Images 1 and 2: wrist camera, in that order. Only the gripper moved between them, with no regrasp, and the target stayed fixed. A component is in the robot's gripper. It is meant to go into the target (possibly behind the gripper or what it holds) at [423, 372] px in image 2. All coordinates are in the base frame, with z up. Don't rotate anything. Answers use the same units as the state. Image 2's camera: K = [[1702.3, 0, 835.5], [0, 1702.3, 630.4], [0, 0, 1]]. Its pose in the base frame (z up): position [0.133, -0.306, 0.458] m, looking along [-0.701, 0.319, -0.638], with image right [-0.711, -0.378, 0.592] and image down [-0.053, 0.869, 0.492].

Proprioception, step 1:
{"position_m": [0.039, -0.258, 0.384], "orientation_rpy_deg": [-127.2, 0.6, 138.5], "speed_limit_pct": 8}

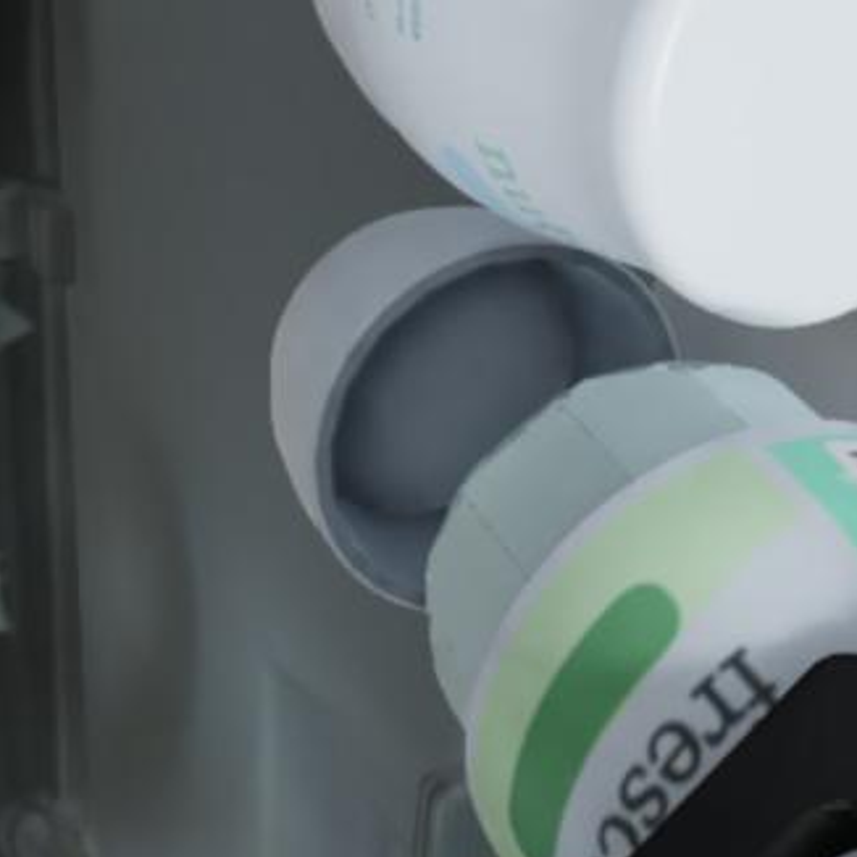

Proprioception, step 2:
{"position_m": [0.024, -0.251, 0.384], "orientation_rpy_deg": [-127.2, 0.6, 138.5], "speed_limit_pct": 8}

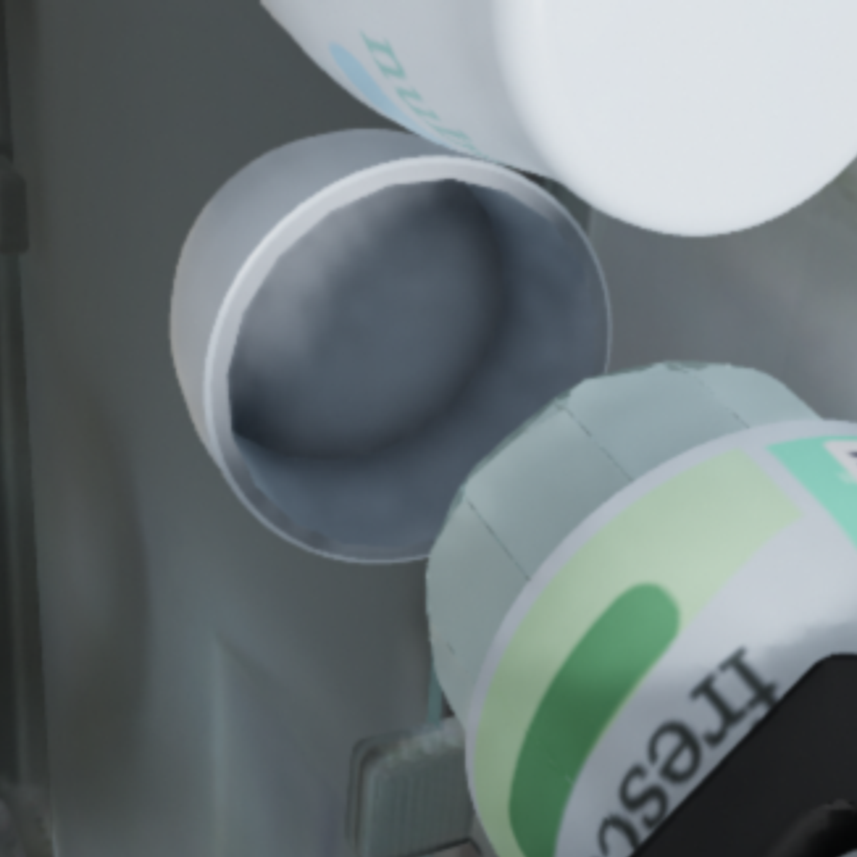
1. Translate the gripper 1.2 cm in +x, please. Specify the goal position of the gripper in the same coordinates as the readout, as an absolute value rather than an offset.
[0.036, -0.251, 0.384]
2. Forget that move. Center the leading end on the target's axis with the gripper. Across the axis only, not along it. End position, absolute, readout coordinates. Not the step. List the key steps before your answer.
Now at [0.024, -0.251, 0.384]
Move by [-0.002, 0.002, 0.000]
x: 0.024 - 0.002 = 0.022
y: -0.251 + 0.002 = -0.249
z: 0.384 + 0.000 = 0.384
Answer: [0.022, -0.249, 0.384]
